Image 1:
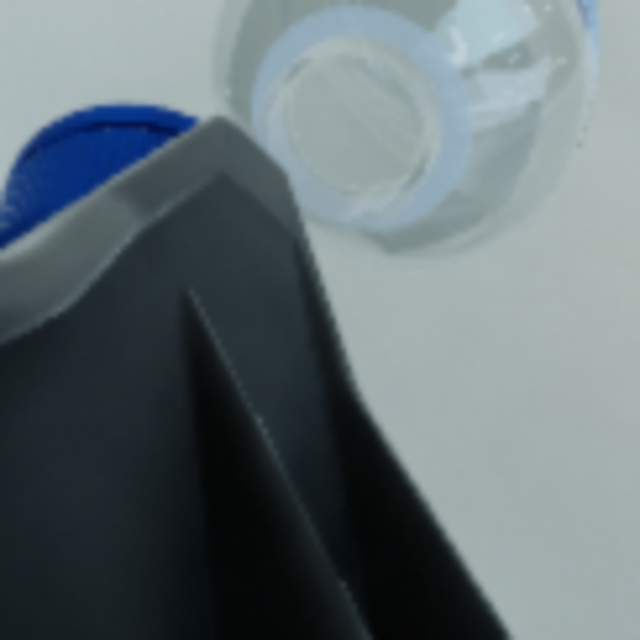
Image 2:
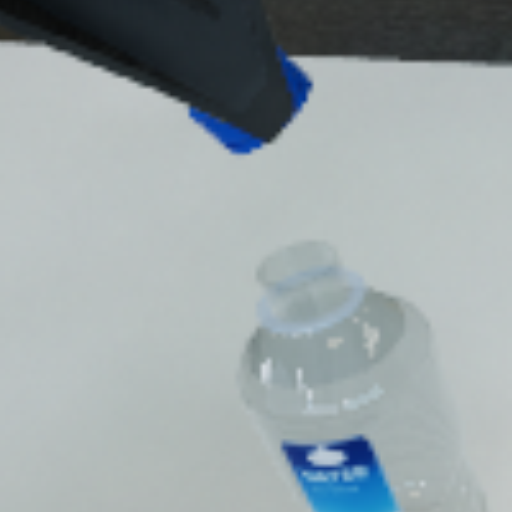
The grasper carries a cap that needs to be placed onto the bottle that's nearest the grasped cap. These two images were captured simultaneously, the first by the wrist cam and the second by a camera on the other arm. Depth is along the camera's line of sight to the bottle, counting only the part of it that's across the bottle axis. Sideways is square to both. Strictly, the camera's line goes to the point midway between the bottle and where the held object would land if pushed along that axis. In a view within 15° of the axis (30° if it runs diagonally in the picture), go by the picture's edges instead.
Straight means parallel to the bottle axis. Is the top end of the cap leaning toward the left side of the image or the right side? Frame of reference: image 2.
Left side
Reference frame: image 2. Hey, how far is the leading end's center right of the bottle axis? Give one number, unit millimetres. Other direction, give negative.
8.8
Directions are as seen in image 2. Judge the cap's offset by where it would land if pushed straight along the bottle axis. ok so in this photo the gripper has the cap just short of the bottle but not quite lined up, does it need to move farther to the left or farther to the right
farther to the left
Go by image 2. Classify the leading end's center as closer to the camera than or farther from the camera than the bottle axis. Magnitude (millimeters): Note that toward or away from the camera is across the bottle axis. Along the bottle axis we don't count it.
farther, 9.6 mm
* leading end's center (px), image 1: (141, 213)
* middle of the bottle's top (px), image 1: (339, 142)
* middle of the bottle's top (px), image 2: (297, 264)
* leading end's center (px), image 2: (270, 114)
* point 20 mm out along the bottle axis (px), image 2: (273, 207)
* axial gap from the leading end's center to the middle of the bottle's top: 42.3 mm
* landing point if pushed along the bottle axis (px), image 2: (320, 239)
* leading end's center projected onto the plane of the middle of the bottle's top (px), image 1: (249, 114)
